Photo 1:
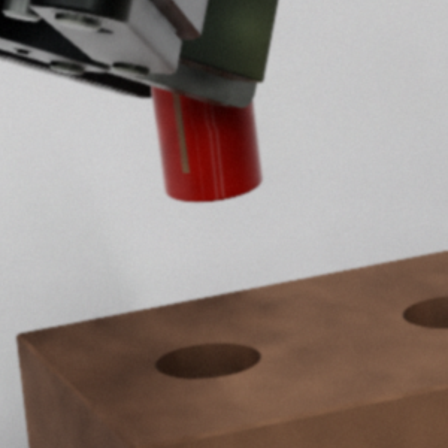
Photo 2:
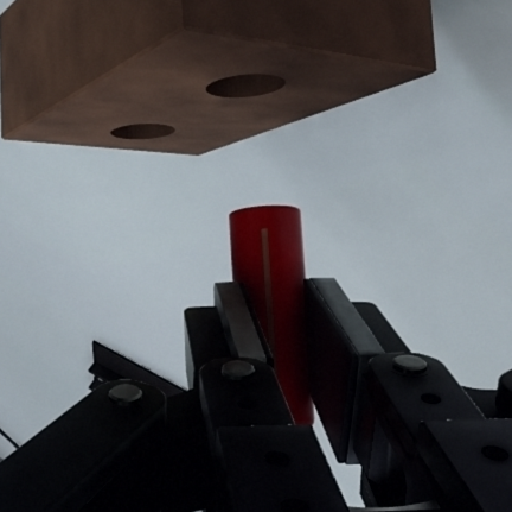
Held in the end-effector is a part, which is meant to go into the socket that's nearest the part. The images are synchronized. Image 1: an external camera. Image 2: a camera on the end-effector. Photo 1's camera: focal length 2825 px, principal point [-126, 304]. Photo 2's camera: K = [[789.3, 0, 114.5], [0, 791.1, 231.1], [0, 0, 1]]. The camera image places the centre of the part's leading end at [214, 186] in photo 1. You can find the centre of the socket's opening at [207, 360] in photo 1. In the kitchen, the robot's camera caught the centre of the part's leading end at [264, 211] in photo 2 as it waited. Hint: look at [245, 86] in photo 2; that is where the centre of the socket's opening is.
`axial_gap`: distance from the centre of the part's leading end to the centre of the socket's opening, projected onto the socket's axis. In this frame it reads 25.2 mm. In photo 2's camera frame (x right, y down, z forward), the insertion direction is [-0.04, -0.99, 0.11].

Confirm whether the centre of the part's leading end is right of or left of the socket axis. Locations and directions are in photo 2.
right
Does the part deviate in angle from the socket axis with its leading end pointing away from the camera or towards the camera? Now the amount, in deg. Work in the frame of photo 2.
away, 3°
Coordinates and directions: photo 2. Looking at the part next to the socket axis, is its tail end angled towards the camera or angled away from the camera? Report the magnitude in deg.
towards, 3°
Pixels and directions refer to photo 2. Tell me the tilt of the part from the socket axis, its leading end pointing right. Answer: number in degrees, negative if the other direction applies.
0
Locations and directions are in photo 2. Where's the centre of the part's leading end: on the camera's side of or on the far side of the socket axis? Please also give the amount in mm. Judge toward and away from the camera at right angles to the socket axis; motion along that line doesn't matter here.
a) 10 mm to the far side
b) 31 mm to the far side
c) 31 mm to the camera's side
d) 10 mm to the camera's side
a
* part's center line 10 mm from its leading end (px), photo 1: [206, 125]
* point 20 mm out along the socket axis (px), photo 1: [196, 238]
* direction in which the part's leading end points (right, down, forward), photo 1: [0.17, 0.93, 0.33]
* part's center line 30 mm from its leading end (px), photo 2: [273, 351]
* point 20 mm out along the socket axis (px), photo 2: [250, 180]
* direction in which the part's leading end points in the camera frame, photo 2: [-0.03, -0.98, 0.17]
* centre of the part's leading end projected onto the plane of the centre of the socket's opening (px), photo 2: [257, 98]
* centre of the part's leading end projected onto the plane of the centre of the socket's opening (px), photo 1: [228, 338]
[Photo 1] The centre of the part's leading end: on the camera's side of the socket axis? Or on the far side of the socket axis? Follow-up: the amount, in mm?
far side, 10 mm
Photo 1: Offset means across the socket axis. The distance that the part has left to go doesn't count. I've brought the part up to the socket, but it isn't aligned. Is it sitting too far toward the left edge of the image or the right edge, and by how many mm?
The right edge, 4 mm
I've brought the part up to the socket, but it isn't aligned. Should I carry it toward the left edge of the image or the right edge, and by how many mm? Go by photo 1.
The left edge, 4 mm
